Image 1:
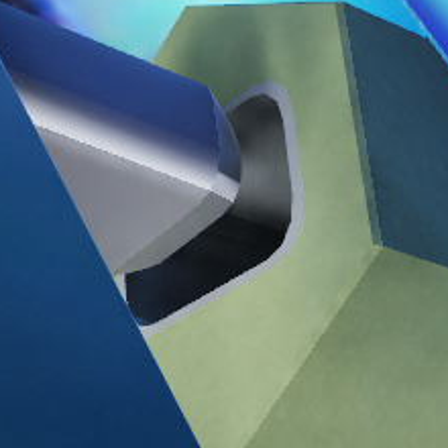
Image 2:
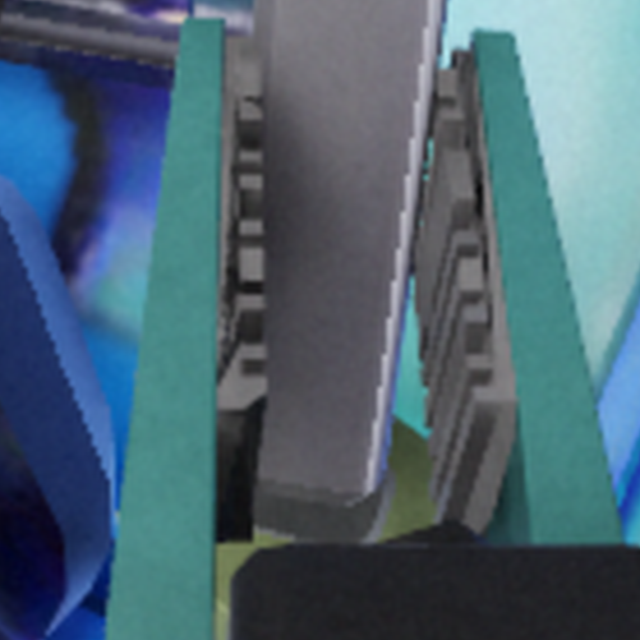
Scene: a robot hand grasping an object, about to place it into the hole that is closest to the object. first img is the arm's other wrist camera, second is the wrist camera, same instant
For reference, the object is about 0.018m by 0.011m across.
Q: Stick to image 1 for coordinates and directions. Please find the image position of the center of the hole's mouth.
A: (201, 211)
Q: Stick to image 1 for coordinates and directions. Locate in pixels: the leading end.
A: (185, 197)
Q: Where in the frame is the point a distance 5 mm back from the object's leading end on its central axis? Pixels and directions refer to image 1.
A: (136, 179)
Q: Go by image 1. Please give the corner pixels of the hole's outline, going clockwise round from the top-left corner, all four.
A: (120, 186), (278, 78), (298, 242), (127, 339)
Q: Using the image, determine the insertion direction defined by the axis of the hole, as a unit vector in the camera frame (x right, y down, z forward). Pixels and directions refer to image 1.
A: [0.81, 0.33, 0.49]
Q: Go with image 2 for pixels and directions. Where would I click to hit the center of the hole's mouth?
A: (291, 486)
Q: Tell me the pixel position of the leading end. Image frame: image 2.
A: (306, 475)
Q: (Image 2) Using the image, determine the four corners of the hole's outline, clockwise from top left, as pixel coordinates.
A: (223, 422), (393, 465), (363, 553), (186, 507)
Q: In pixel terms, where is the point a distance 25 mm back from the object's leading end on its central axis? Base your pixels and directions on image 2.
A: (322, 316)
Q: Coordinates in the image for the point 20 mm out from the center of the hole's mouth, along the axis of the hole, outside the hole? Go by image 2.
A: (301, 369)
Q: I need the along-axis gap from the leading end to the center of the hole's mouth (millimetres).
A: 3.1
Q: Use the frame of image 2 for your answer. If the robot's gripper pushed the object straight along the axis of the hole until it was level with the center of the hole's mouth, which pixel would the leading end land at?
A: (305, 492)
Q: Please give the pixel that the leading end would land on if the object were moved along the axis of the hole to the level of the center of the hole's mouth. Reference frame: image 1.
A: (215, 206)
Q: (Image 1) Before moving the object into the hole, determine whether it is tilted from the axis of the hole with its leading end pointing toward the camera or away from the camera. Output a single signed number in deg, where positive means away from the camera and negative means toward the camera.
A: -2
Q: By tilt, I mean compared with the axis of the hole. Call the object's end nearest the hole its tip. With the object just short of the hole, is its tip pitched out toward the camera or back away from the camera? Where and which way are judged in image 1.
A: Out toward the camera
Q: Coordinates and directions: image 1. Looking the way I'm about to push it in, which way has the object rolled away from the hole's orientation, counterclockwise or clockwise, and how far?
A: Counterclockwise, 5°.
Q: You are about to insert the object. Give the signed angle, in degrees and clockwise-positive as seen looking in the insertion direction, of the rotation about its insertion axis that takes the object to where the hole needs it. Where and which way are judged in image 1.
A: +5°
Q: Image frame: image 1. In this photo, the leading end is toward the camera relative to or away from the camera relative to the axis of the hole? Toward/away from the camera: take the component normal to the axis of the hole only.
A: toward
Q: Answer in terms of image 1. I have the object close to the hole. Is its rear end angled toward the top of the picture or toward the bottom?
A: Top
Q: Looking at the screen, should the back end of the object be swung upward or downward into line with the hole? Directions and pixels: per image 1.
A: downward
